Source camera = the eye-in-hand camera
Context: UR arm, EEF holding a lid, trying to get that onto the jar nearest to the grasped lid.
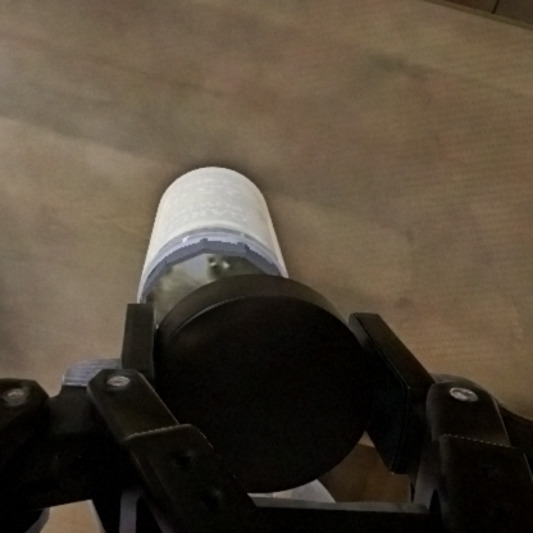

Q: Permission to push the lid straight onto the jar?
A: No. Tilt the lid's tail end 4° left, pivoting on its leading end. Shift the lid 7.9 mm left and 1.1 mm away from the camera. Then push it straight on.
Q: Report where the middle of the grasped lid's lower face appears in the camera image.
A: [252, 370]
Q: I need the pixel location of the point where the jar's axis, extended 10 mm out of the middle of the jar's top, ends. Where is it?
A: [217, 337]
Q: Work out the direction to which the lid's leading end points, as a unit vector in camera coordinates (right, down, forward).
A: [0.02, -0.28, 0.96]
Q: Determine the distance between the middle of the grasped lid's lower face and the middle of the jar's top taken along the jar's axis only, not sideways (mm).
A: 32.2 mm
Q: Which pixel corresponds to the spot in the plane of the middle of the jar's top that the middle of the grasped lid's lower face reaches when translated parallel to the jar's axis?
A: [242, 315]
